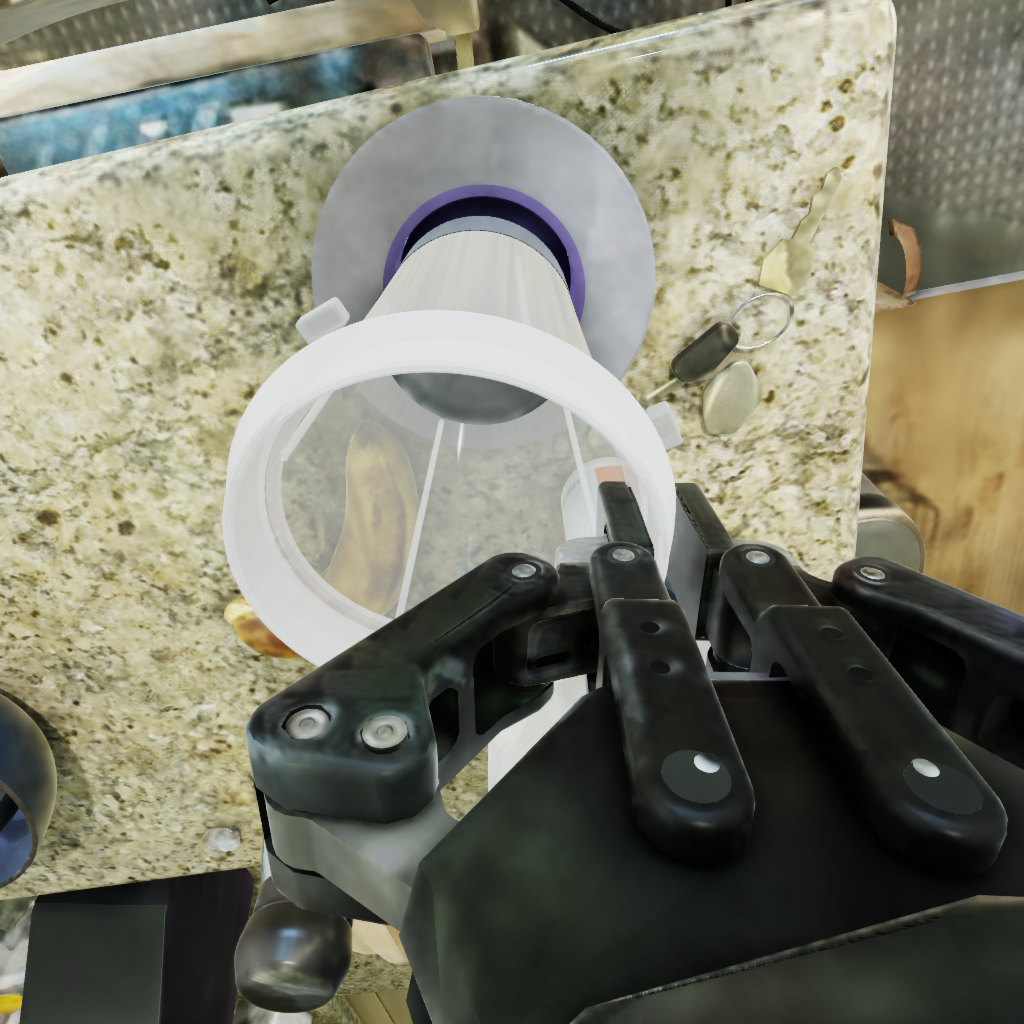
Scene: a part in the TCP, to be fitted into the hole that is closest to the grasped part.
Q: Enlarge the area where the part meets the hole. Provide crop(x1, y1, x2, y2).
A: crop(210, 60, 760, 610)
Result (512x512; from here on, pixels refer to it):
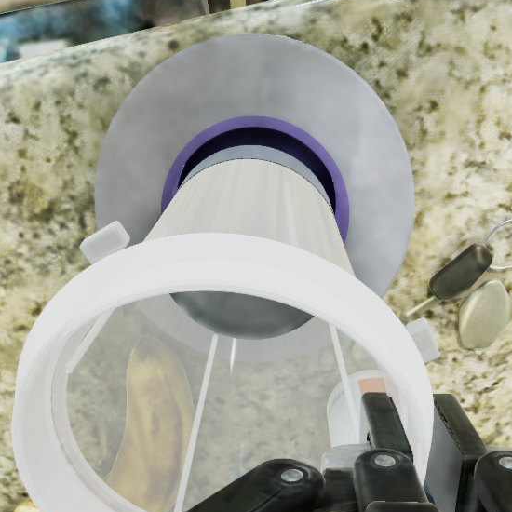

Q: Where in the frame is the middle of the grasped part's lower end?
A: (253, 229)

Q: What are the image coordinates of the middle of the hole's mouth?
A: (255, 219)

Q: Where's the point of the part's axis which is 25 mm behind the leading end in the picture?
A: (250, 251)

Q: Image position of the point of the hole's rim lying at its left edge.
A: (170, 219)

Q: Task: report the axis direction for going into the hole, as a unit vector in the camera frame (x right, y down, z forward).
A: [-0.01, -0.52, 0.85]

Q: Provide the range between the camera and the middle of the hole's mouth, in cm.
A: 29.8 cm

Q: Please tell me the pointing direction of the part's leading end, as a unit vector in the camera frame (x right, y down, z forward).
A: [0.01, -0.60, 0.80]

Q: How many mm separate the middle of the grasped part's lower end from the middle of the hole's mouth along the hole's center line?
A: Hard to tell from nearly end-on: probably 0 to 13 mm. A look from the side would help.

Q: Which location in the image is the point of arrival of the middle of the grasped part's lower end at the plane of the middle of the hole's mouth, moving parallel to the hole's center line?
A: (253, 225)

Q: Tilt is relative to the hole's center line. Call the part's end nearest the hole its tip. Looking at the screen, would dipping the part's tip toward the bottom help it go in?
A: Yes

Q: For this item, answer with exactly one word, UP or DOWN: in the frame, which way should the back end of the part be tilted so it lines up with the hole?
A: UP

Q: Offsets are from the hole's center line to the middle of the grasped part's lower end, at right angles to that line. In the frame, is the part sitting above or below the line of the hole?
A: Below
